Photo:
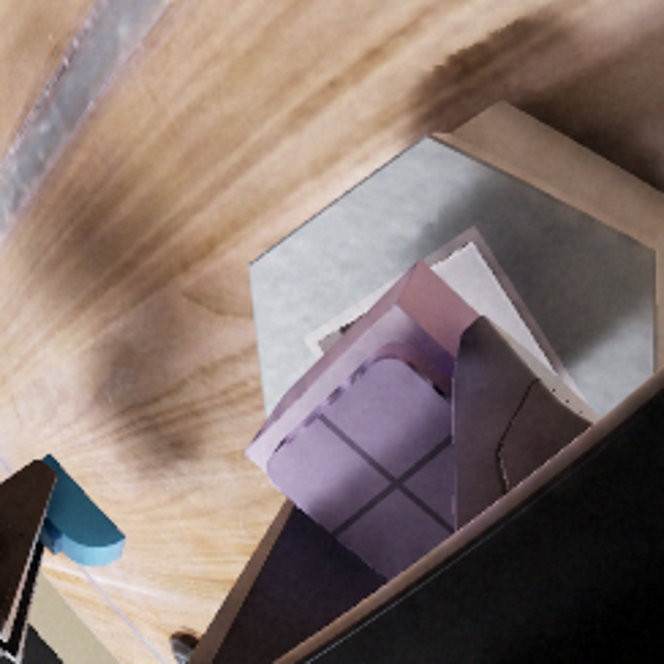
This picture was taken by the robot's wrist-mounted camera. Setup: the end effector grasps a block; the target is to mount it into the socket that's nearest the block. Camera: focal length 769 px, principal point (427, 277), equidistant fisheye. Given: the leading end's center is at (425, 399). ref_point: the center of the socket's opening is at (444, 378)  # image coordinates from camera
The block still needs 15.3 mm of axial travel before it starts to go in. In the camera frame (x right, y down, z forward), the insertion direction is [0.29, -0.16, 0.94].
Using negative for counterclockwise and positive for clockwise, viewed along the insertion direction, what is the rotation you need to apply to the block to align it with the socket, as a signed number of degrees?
+11°

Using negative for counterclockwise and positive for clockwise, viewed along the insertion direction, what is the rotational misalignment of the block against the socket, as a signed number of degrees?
-11°

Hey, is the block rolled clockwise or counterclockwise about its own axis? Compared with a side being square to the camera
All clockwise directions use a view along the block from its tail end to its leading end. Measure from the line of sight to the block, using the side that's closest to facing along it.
clockwise

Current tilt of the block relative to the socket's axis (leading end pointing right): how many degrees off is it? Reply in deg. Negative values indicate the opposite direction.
-8

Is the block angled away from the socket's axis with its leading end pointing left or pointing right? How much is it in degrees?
8° left

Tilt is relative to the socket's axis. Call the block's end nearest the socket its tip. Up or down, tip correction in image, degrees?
Down 8°

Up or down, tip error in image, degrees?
Up 8°

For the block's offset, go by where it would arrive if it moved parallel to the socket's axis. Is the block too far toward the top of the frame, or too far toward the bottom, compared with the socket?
Too far toward the top

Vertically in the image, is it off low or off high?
High

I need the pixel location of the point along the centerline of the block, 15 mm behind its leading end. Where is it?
(409, 448)

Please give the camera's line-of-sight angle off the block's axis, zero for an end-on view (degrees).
28

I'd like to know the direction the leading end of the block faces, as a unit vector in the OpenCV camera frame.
[0.14, -0.30, 0.94]

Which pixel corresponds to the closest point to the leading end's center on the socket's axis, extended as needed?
(417, 406)

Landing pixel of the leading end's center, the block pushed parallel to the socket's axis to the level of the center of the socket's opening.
(451, 371)
